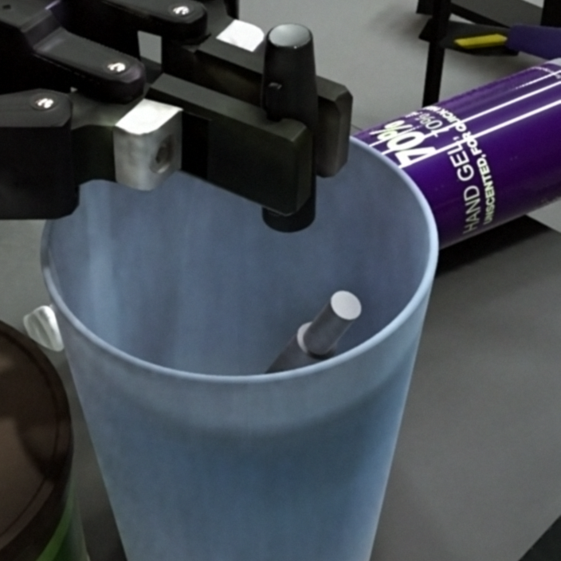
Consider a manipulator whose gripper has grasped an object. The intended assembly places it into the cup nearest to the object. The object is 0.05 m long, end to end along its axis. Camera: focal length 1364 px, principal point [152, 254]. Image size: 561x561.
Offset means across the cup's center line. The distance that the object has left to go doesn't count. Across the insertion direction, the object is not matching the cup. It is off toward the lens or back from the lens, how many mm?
Back from the lens, 3.2 mm.
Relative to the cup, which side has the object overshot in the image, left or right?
Right
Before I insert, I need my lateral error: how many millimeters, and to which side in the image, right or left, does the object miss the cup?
11.9 mm, right
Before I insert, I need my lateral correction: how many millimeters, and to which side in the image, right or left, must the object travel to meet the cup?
11.9 mm, left
